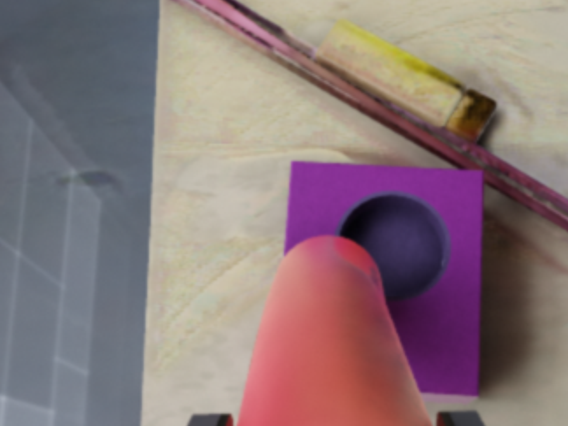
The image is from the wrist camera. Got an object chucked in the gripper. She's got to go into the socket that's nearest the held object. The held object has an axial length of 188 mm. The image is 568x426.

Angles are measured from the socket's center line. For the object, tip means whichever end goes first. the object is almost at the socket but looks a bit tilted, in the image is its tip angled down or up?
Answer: its tip is angled up.
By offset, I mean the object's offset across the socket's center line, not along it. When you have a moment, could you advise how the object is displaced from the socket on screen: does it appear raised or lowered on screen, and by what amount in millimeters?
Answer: Lowered, 17.2 mm
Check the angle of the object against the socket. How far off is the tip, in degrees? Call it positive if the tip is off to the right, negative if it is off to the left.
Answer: -2°
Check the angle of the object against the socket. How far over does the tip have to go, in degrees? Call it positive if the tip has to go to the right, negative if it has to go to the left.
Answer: +2°
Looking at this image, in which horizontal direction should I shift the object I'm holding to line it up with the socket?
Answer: To the right.
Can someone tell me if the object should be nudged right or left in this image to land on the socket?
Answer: It should be nudged right.
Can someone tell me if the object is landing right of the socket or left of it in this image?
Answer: It's landing left of it.
